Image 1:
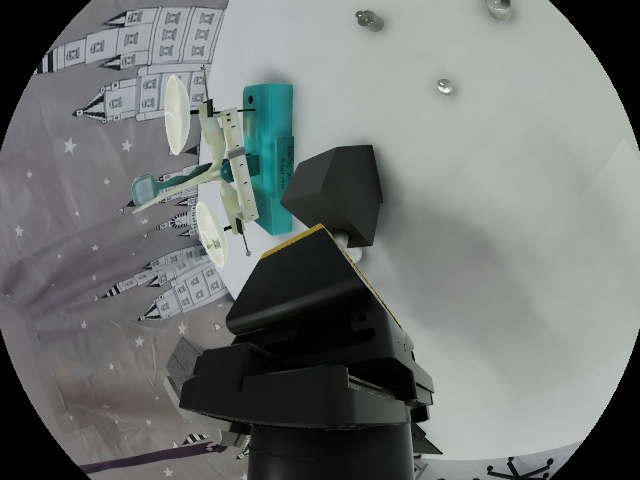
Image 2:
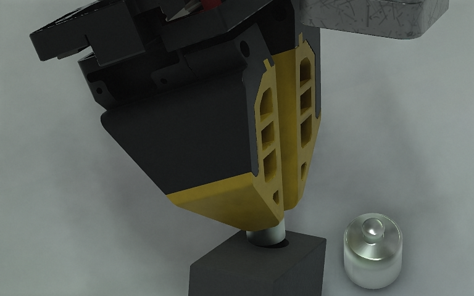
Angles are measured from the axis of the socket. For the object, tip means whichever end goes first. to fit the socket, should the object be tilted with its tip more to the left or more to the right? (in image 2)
left
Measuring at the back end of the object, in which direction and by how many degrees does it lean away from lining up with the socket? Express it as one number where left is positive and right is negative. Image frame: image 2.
+9°
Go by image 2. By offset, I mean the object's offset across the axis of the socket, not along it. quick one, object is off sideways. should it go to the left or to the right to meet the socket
to the right
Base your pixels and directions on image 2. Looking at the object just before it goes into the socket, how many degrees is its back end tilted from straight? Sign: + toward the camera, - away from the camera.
+5°
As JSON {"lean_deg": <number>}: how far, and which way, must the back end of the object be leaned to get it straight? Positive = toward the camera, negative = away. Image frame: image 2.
{"lean_deg": -5}
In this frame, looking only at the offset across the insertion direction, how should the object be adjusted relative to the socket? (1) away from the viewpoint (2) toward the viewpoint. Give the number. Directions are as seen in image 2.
1
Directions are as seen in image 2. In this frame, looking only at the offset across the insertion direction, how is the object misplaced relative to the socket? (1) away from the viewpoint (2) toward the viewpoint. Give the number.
2
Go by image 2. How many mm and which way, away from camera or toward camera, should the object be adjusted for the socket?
3 mm away from the camera.
